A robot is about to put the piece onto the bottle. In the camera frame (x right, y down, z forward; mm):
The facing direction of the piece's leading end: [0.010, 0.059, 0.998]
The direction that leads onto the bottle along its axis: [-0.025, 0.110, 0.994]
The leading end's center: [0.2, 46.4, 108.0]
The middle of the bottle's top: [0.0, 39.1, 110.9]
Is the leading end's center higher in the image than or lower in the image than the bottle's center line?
Lower
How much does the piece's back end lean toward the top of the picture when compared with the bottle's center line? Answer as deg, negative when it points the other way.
-2.9
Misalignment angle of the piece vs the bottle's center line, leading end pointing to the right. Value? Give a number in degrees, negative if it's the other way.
2.0
